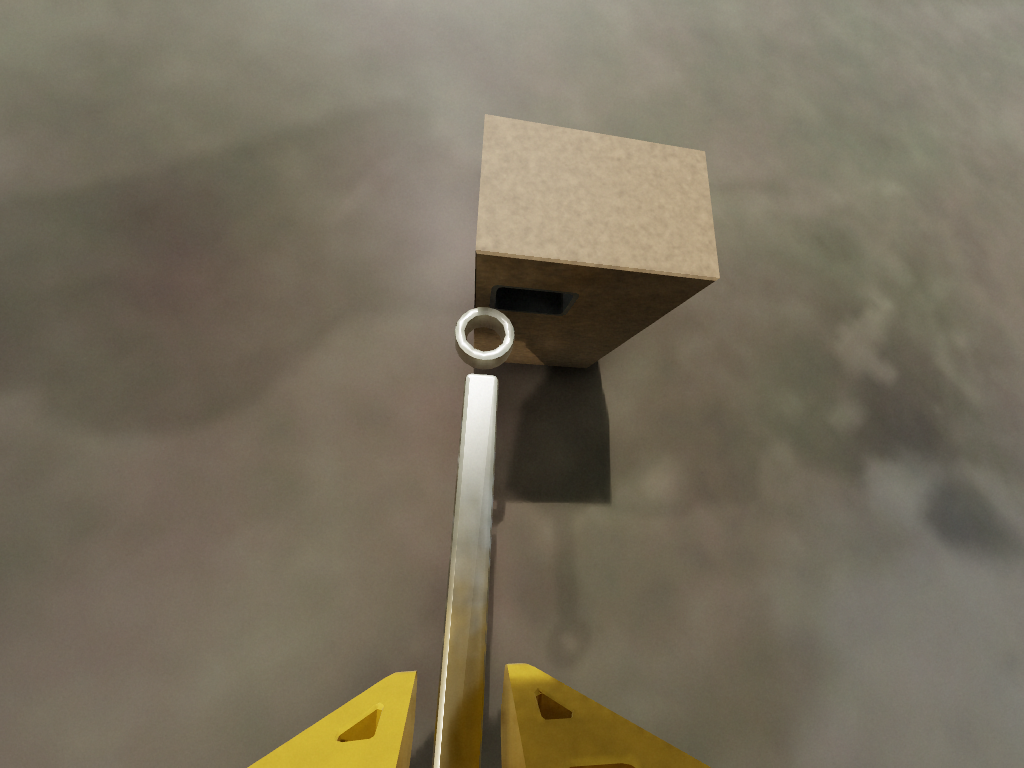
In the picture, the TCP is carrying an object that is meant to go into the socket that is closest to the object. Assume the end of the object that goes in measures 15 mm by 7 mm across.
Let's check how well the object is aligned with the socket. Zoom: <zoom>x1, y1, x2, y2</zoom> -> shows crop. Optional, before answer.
<zoom>290, 120, 640, 470</zoom>
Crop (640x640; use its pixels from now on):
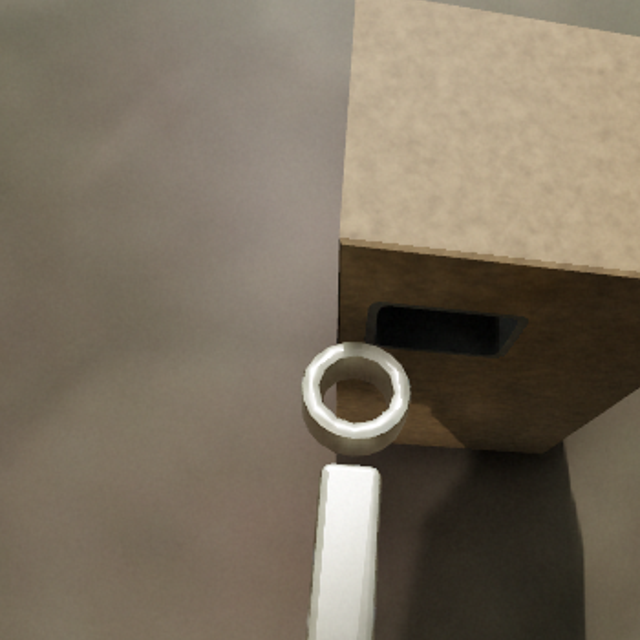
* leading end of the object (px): (358, 352)
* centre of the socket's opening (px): (442, 332)
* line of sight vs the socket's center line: 63°
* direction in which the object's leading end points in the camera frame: [0.03, -0.95, 0.32]
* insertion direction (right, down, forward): [0.04, -0.98, 0.21]
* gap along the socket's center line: 6 mm
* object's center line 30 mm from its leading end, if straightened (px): (346, 564)
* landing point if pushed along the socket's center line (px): (360, 316)

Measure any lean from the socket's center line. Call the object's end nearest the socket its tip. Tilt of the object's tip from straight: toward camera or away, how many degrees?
Away, 6°

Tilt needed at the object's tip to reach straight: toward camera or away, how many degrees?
Toward, 6°

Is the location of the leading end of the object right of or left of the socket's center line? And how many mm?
left, 12 mm

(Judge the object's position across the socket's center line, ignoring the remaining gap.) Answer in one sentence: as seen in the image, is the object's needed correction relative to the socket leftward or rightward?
Its needed correction is rightward.

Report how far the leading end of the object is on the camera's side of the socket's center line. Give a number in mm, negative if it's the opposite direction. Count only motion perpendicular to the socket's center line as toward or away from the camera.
4

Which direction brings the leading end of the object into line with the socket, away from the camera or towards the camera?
away
